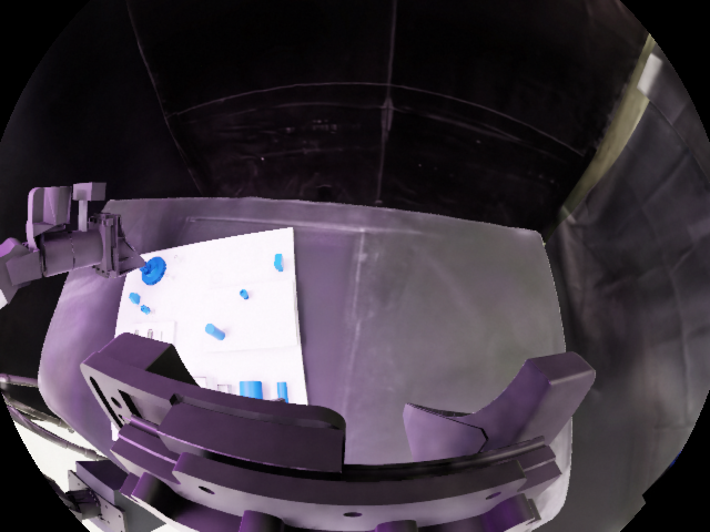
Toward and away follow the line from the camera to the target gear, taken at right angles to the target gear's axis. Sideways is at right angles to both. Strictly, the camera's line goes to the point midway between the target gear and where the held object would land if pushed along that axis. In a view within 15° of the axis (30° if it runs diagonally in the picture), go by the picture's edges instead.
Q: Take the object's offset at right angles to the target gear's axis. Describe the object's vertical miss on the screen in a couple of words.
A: Too far down
